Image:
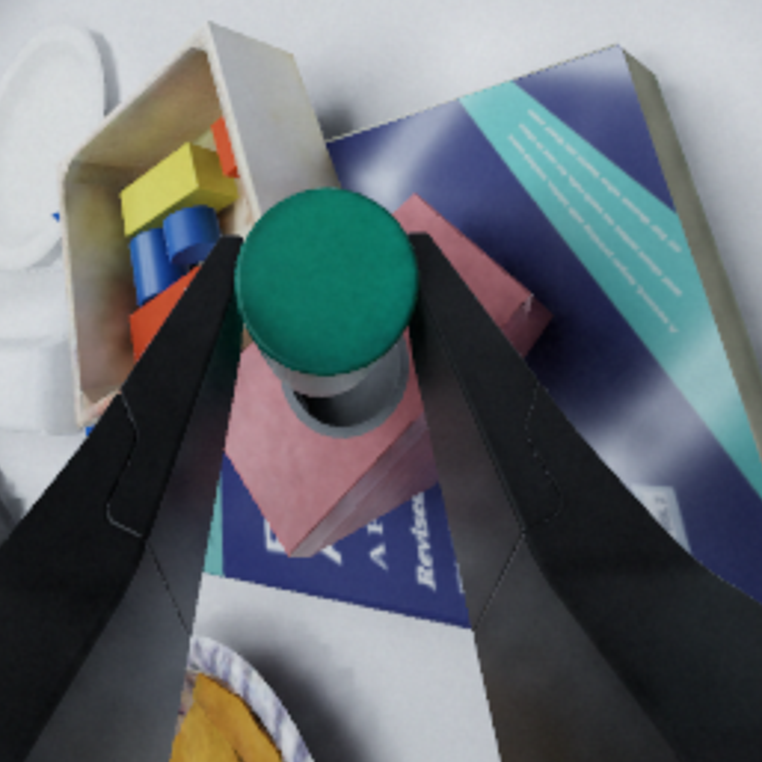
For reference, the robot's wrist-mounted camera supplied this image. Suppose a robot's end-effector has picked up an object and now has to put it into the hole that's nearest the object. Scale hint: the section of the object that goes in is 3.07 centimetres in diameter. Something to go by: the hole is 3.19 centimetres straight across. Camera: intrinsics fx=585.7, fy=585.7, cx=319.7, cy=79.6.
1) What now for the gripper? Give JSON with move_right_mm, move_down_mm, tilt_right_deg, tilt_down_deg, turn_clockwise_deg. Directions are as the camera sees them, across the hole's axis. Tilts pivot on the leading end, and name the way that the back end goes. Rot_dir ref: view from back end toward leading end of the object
{"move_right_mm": 0.6, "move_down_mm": 1.7, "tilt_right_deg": -12, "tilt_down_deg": -7, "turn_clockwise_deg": 0}
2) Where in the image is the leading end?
(321,328)
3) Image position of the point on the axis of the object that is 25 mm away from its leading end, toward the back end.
(321,307)
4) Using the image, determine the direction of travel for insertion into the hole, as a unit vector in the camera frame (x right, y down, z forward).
[0.21, 0.62, 0.76]
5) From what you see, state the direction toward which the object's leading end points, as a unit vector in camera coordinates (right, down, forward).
[0.00, 0.53, 0.85]
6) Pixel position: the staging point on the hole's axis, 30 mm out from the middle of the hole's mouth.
(321,331)
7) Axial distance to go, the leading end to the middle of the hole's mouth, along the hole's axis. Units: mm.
Can't tell exactly from this far: probably 17 to 36 mm. A closer look would help.
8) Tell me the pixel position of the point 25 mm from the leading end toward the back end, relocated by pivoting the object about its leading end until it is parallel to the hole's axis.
(298,294)
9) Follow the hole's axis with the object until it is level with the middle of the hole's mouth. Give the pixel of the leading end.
(341,355)
